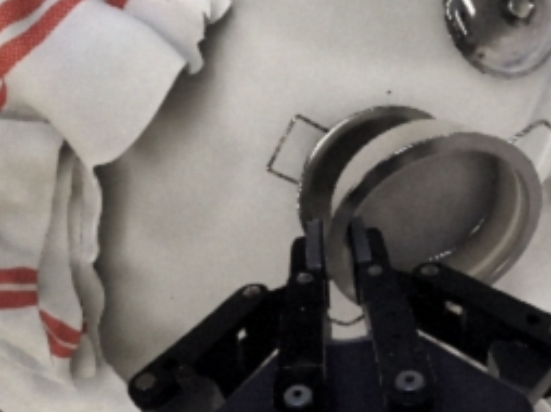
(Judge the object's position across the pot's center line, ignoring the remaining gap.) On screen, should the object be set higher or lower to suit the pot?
lower

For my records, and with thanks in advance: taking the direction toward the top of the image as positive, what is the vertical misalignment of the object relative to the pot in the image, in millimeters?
+7.5 mm

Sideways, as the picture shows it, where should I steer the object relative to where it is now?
Further left

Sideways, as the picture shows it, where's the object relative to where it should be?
Too far right

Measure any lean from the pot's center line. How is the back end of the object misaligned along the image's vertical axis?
Tilted down

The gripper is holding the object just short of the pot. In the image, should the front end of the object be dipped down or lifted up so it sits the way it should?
down

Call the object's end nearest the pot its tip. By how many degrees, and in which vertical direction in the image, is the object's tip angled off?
17° up
